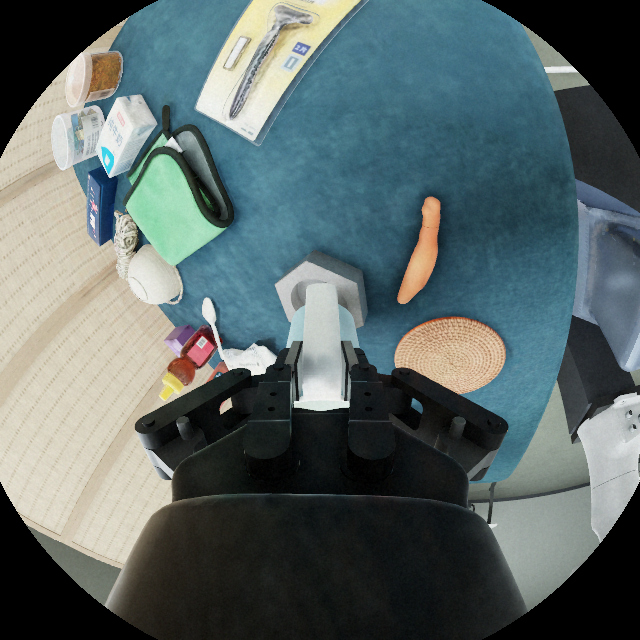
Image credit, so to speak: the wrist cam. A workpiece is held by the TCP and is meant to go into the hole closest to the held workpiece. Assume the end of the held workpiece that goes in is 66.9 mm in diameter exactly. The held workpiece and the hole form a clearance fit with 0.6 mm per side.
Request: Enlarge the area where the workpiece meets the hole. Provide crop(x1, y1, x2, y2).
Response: crop(180, 250, 410, 480)
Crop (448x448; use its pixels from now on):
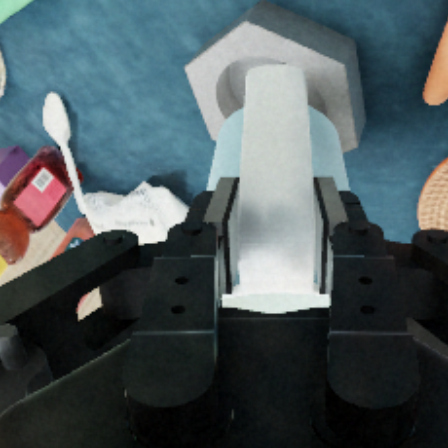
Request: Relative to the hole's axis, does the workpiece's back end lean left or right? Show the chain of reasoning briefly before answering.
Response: Leading end at (278, 141)
50 mm back along its center line: (278, 221)
If it were straight, that would be at (244, 212)
The difference has a component of 34.2 px right
At about 2.14 px/mm, that's 34.2 / 2.14 = 16.0 mm
Its back end leans asin(16.0 / 50) = 19° that way, so its leading end points left
=> right
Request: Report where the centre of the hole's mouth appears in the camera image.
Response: (269, 107)
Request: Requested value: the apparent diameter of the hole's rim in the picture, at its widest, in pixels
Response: 118 px
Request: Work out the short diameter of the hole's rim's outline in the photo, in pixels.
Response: 85 px
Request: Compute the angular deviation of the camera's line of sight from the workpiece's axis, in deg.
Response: 48°
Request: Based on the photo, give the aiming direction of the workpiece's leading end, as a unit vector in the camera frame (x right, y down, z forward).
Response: [0.01, -0.73, 0.68]
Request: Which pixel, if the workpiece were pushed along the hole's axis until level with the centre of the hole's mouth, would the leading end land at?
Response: (292, 112)
